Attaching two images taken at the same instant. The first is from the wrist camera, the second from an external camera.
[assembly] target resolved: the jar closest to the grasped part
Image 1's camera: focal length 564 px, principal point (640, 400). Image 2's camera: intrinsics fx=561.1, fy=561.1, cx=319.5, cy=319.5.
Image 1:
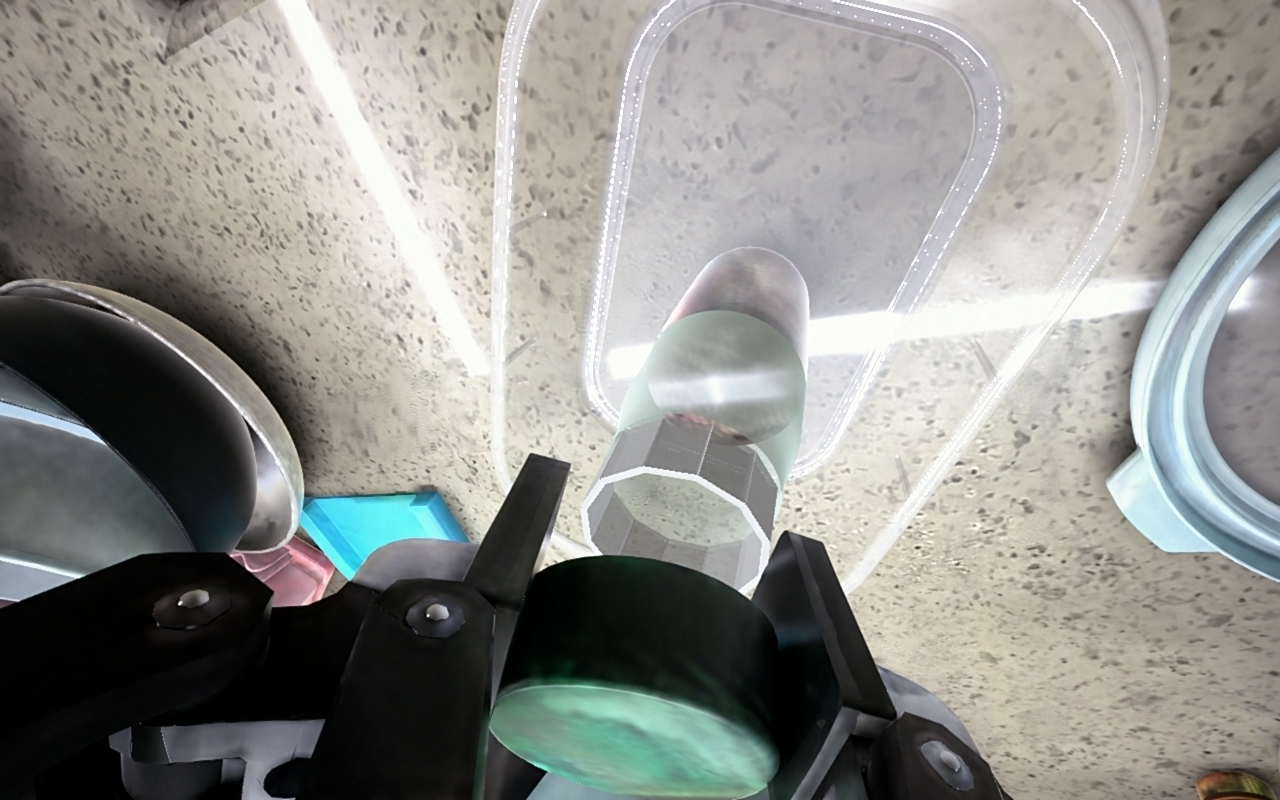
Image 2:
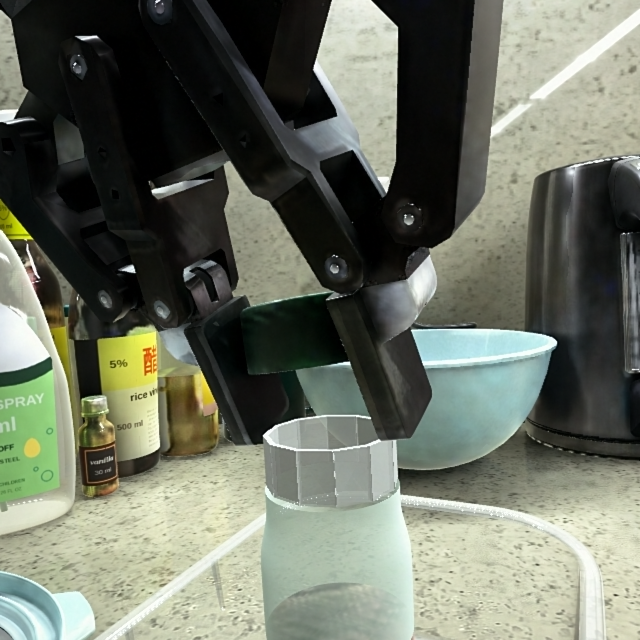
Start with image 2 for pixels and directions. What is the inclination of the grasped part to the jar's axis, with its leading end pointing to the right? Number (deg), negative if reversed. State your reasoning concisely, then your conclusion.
Leading end at (324, 363)
10 mm back along its center line: (318, 326)
If it were straight, that would be at (322, 326)
The difference has a component of 3.7 px to the left
At about 3.69 px/mm, that's 3.7 / 3.69 = 1.0 mm
Its tail end leans asin(1.0 / 10) = 6° that way, so its leading end points to the right
Answer: 6
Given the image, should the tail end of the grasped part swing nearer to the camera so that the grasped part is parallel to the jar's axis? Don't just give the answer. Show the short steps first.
If it were straight, the grasped part would be seen about 81° from end-on
It's seen about 87° from end-on
Its tail end leans 87 - 81 = 6° further from the camera, so its leading end points nearer to the camera
Answer: yes
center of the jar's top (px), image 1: (671, 541)
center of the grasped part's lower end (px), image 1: (644, 631)
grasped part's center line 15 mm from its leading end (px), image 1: (628, 734)
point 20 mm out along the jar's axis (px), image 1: (640, 638)
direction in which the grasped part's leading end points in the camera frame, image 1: [0.16, -0.64, 0.75]
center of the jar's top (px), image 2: (329, 431)
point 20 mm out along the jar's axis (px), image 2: (325, 358)
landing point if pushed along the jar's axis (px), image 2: (328, 431)
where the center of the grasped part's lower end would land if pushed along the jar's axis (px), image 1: (672, 541)
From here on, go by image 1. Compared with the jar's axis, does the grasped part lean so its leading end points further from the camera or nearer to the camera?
nearer
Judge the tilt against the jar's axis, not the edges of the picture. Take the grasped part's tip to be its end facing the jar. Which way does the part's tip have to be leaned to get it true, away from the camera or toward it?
Away
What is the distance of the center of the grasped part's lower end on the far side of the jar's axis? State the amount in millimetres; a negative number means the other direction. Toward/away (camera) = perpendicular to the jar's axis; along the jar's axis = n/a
-0.2
